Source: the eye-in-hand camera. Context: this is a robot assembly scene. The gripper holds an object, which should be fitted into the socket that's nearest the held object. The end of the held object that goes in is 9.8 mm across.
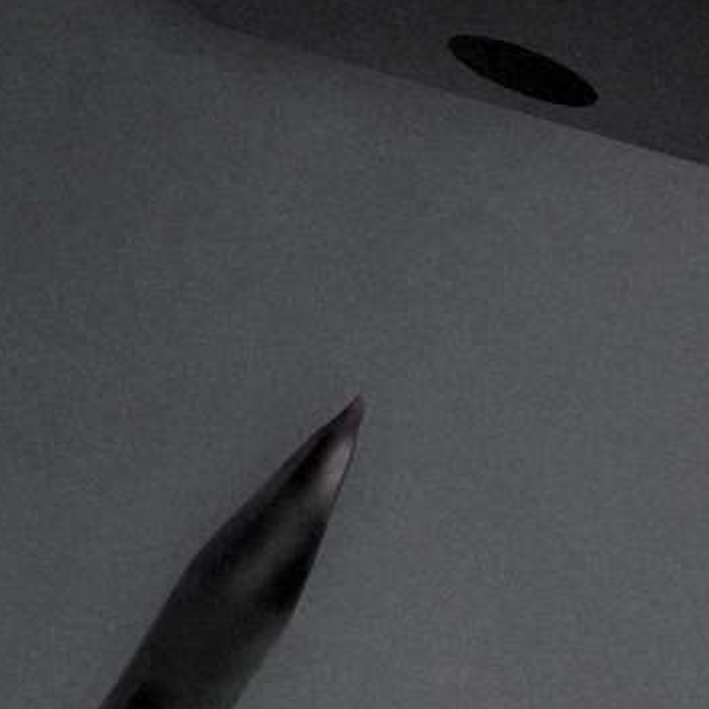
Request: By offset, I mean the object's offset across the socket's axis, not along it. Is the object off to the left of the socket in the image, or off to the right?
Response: It's off to the left.
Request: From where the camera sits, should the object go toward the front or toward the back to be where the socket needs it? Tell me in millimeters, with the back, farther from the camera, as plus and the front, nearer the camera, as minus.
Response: -3.0 mm
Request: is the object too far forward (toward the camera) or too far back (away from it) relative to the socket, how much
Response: too far back, 3.0 mm
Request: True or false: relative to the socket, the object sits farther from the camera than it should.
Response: True
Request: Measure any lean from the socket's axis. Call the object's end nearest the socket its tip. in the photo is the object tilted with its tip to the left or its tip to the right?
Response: right
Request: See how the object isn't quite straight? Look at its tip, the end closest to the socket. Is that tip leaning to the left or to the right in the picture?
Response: Right
